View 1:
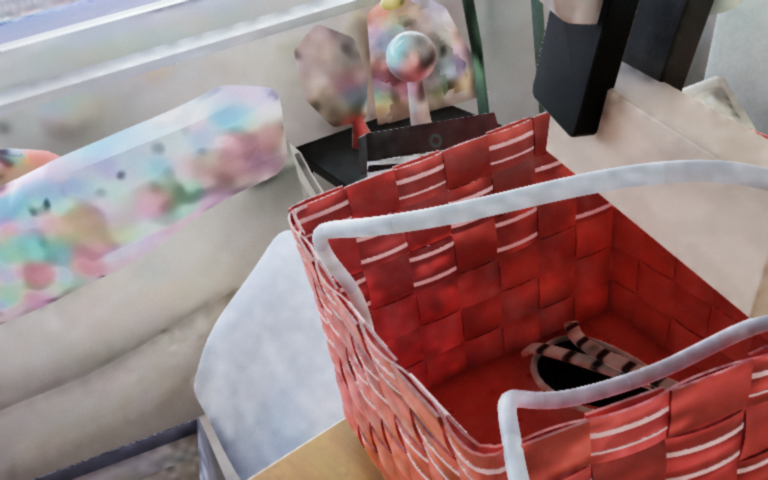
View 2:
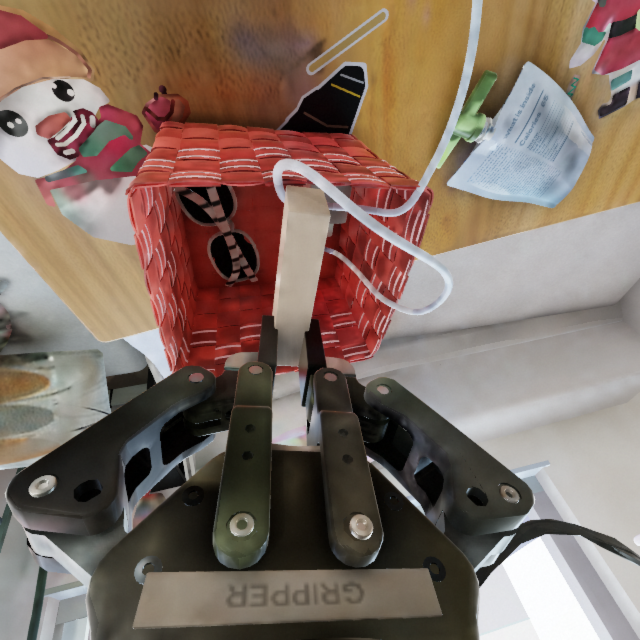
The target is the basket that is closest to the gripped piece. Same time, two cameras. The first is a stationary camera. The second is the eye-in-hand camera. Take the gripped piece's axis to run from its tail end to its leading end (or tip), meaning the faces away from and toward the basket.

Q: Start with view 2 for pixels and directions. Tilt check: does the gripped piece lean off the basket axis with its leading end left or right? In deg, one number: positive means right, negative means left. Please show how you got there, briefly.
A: Leading end at (293, 269)
20 mm back along its center line: (295, 294)
If it were straight, that would be at (302, 298)
The difference has a component of 5.7 px left
At about 2.42 px/mm, that's 5.7 / 2.42 = 2.4 mm
Its tail end leans asin(2.4 / 20) = 7° that way, so its leading end points right
Final answer: 7
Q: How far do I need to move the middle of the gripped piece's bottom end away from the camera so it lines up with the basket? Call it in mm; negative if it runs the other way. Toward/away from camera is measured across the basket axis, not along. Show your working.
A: View 2: leading end at (293, 269), basket at (286, 292)
View 1: leading end at (658, 215), basket at (577, 237)
Let g be the gap along the axis, d the offset away from view 2's camera, and s the offset to the right in view 2
s ≈ 6.7 mm
In view 2 it looks -9.3 mm out along the axis: 0.67 g + 0.74 d - 0.02 s = -9.3
In view 1 it looks 17.6 mm across the axis (right is positive): -0.75 d - 0.66 s = 17.6
Solving: g = 18.7 mm, d = -29.4 mm
Final answer: 29.4
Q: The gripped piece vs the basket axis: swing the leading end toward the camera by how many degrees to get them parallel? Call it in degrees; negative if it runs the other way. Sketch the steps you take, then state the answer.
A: Leading end at (293, 269)
20 mm back along its center line: (295, 294)
If it were straight, that would be at (302, 298)
The difference has a component of 4.9 px toward the camera
At about 1.77 px/mm, that's 4.9 / 1.77 = 2.8 mm
Its tail end leans asin(2.8 / 20) = 8° that way, so its leading end points away from the camera
Final answer: 8
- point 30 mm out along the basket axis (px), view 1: (571, 131)
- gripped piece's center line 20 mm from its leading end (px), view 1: (676, 131)
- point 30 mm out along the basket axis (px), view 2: (297, 332)
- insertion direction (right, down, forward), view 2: [-0.24, -0.70, 0.68]
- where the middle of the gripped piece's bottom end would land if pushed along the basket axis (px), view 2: (286, 245)
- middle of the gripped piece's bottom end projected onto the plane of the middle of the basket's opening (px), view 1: (658, 286)
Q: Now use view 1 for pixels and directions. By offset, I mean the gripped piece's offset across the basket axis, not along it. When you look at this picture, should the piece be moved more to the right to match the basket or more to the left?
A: left
